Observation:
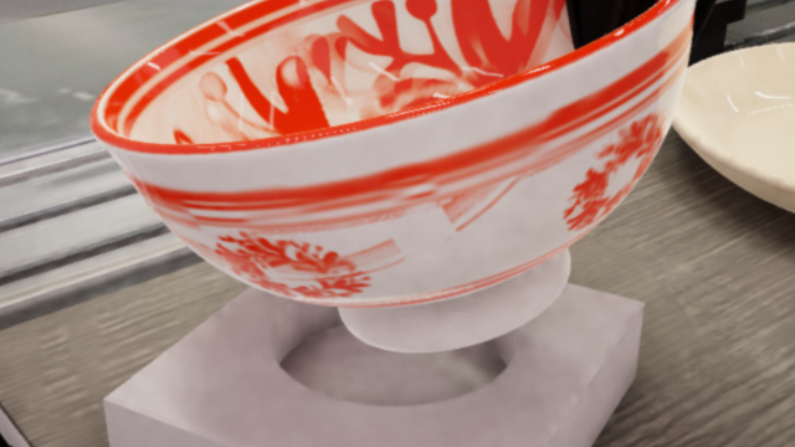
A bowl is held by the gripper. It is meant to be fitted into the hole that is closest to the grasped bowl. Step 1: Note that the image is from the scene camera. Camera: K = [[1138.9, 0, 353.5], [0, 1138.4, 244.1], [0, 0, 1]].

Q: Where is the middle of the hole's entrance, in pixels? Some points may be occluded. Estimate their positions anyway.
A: (392, 333)
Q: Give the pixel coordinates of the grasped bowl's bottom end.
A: (455, 291)
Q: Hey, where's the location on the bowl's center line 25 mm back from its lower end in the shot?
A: (427, 185)
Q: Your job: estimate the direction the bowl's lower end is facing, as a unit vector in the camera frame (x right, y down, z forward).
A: [0.26, 0.87, 0.41]
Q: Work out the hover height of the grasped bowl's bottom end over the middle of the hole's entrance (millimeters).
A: 11.3
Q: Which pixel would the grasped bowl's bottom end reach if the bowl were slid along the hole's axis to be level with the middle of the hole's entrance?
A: (454, 337)
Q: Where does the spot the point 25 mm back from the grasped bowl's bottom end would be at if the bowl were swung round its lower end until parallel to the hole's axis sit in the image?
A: (459, 183)
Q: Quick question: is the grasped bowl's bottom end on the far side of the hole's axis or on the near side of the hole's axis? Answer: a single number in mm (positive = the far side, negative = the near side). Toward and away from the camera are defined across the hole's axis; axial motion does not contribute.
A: -0.9
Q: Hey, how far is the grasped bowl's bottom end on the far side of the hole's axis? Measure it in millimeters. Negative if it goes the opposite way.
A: -0.9
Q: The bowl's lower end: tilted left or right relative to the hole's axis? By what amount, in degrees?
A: 15° right
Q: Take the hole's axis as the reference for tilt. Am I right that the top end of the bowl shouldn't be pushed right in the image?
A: No
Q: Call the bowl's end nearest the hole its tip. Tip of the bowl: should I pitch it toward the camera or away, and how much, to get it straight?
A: Away, 2°
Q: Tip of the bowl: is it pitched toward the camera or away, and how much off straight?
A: Toward, 2°
